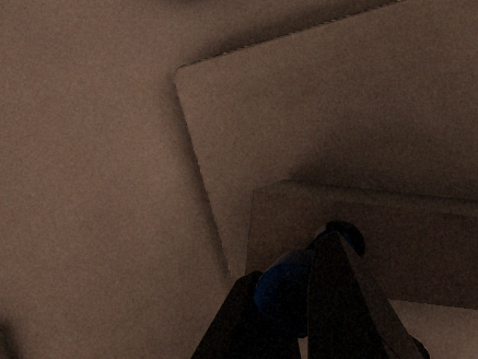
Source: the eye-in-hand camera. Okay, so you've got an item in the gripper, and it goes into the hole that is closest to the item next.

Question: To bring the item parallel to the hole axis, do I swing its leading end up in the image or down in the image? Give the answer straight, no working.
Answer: down
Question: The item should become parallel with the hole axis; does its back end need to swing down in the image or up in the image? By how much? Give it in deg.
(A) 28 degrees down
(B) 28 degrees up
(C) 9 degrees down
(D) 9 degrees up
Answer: D
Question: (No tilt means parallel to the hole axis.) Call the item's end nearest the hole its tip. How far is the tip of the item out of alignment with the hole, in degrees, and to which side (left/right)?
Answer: 7 degrees, right
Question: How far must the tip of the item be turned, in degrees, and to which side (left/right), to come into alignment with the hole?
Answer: 7 degrees, left
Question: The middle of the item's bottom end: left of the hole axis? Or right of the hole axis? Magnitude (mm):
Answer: left, 0.6 mm
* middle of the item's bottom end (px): [334, 249]
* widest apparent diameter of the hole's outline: 53 px
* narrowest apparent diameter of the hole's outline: 51 px
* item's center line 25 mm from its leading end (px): [296, 294]
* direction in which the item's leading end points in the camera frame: [0.19, -0.19, 0.96]
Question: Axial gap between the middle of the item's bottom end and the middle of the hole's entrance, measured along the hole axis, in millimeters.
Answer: Unclear from nearly end-on: about 0 to 7 mm. A side view would settle it.
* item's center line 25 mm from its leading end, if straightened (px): [314, 272]
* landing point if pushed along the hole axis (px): [335, 247]
